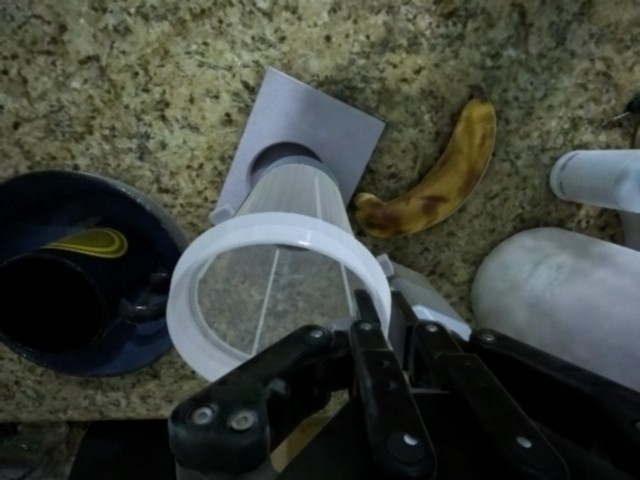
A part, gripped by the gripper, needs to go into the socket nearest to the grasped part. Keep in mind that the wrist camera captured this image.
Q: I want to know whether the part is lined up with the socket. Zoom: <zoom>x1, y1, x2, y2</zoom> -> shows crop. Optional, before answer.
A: <zoom>140, 90, 490, 440</zoom>
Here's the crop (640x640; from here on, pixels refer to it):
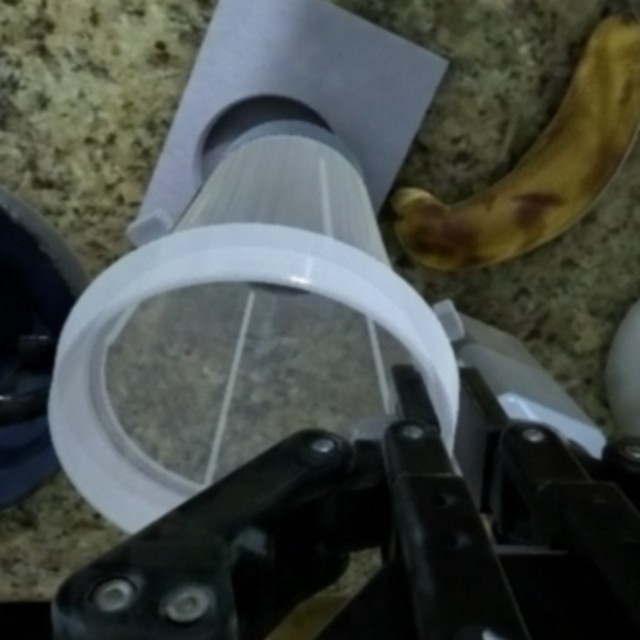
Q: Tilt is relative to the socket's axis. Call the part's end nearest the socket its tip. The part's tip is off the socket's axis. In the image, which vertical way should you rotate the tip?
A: Down
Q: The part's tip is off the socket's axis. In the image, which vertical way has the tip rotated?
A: Up
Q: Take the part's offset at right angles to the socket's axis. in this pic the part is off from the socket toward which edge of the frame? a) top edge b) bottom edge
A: b
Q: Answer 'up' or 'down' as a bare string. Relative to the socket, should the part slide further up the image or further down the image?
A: up
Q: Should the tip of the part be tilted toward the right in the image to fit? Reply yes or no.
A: no
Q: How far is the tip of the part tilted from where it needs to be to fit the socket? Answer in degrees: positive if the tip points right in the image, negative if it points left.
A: +2.2°
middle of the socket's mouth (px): (270, 173)
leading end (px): (290, 193)
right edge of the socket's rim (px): (346, 173)
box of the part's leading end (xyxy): [215, 119, 364, 258]
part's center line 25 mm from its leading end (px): (287, 215)
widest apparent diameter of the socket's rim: 157 px
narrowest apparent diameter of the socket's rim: 152 px
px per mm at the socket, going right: 2.0
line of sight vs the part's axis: 22.8°
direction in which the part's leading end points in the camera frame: [0.00, -0.50, 0.87]
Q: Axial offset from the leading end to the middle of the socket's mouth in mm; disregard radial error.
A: Unclear from nearly end-on: probably 13 to 45 mm. A side view would settle it.
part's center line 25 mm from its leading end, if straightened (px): (288, 200)
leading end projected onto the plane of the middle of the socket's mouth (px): (291, 189)
